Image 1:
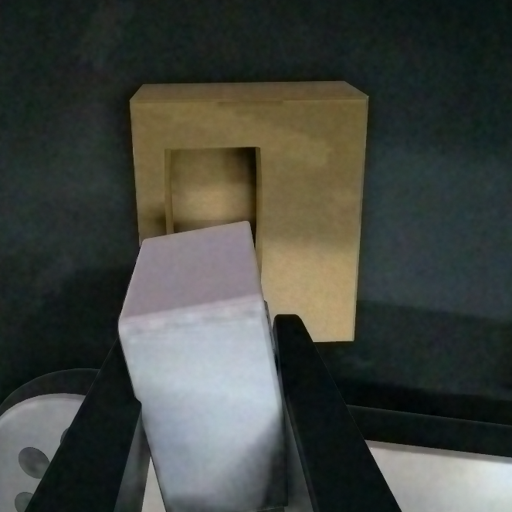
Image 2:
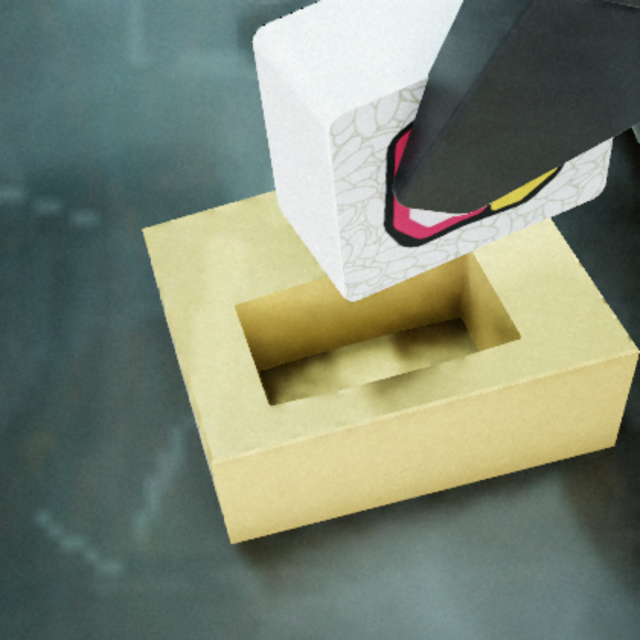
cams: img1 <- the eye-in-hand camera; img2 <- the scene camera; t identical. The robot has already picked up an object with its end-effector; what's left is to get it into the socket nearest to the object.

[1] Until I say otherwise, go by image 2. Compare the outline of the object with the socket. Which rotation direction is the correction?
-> Clockwise

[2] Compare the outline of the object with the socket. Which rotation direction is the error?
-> Counterclockwise

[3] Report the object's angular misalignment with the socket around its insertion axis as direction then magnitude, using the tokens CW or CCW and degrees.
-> CCW 9.2

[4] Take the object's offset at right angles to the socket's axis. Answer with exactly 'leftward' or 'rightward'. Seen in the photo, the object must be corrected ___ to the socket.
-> leftward

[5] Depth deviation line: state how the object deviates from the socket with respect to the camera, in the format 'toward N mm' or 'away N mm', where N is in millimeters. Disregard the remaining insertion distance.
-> away 3 mm
